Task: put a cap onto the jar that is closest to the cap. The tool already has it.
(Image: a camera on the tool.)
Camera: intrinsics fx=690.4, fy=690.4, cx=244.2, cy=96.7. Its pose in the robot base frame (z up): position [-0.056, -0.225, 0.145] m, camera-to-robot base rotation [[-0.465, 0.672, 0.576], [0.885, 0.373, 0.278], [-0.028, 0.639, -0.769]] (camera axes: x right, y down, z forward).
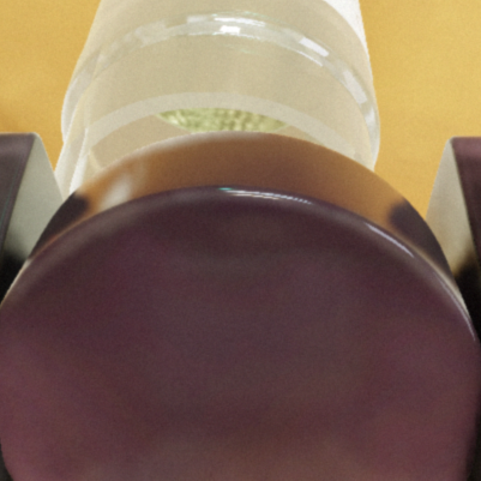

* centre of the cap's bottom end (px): [238, 328]
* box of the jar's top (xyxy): [51, 91, 378, 310]
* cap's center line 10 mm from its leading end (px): [233, 400]
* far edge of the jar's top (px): [211, 310]
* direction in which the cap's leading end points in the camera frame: [0.04, -0.33, 0.94]
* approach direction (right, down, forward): [0.03, -0.64, 0.77]
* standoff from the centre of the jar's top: 14.3 mm
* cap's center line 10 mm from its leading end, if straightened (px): [234, 426]
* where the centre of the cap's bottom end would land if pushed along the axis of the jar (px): [242, 220]
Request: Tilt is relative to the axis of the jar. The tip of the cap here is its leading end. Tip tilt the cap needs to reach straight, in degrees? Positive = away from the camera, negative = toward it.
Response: -20°
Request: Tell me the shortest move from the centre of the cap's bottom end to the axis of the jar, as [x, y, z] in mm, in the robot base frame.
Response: [1.2, -3.1, 0.0]
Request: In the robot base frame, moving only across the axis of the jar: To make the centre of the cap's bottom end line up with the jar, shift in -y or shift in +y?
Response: -y
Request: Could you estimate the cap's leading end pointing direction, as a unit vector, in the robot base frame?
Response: [0.30, 0.17, -0.94]
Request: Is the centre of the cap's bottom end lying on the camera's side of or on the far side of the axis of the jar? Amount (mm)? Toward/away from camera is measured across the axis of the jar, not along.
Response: far side, 0.2 mm
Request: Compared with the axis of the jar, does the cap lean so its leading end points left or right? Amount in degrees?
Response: right, 2°
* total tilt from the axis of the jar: 20°
